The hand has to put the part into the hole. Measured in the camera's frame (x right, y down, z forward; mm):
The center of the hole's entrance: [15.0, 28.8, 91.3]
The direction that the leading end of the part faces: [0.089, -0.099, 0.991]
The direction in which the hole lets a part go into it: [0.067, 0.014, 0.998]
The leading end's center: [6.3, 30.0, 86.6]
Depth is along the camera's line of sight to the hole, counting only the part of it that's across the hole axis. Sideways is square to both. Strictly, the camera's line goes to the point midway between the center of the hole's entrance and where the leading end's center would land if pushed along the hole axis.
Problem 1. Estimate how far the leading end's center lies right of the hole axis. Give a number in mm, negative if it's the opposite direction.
-8.4
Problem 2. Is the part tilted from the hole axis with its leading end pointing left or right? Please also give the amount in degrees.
right, 2 degrees
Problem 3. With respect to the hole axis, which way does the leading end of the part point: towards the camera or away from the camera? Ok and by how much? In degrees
towards, 6 degrees
